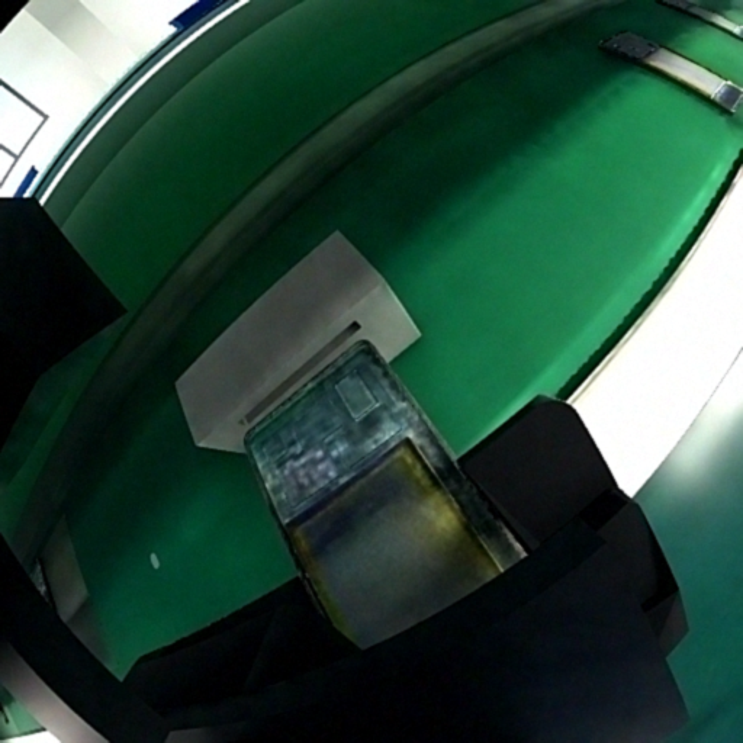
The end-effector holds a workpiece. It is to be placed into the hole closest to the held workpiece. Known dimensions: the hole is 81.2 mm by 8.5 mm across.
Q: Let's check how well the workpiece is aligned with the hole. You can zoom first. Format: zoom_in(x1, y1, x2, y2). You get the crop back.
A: zoom_in(110, 280, 520, 690)
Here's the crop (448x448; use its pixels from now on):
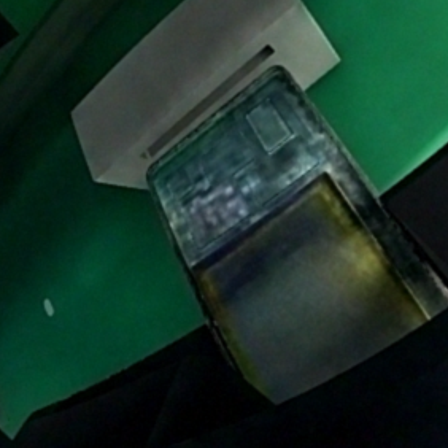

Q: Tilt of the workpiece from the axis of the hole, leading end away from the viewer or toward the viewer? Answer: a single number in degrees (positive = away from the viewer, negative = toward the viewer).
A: 7

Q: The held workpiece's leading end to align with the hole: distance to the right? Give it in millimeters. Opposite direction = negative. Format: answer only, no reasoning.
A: 1

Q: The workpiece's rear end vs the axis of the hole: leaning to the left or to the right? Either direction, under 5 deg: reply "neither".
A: neither

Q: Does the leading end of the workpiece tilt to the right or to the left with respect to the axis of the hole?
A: Right

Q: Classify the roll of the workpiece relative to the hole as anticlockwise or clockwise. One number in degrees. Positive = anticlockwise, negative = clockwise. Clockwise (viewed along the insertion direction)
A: -2

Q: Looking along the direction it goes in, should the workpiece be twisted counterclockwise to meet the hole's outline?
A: Yes.

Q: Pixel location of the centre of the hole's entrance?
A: (203, 105)

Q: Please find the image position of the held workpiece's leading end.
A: (210, 120)

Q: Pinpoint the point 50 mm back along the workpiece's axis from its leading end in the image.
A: (261, 216)

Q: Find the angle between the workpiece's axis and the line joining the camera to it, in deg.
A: 54 deg

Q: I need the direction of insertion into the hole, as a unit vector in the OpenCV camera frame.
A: [-0.53, -0.73, 0.43]

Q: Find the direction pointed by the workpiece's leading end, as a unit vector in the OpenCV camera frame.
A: [-0.48, -0.69, 0.55]

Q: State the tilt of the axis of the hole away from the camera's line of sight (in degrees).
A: 58 deg

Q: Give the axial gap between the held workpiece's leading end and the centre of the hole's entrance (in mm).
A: 10 mm

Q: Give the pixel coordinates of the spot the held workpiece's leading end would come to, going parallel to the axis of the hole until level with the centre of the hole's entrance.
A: (201, 104)

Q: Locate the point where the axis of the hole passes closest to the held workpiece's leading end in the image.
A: (213, 122)
